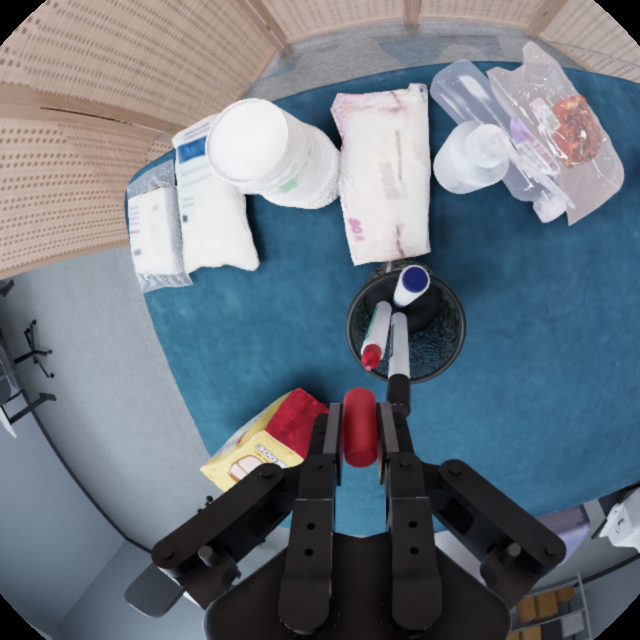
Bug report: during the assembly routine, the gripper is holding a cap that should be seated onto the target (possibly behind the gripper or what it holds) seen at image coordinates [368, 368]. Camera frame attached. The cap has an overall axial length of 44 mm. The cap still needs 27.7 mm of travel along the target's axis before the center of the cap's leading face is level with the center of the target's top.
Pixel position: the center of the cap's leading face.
[359, 400]
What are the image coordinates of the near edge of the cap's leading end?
[362, 387]
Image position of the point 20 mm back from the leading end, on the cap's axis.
[360, 423]
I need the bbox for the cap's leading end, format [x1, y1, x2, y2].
[343, 387, 375, 412]
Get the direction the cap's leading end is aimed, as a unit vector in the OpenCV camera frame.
[0.10, -0.35, 0.93]
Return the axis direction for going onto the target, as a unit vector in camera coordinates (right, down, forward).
[0.24, -0.33, 0.91]
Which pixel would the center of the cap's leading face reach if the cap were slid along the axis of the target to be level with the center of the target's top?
[365, 375]
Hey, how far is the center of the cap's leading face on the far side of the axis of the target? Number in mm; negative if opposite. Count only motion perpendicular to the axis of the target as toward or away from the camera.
5.6
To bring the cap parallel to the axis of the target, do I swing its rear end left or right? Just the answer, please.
Left
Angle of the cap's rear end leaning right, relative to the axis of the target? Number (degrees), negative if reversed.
8
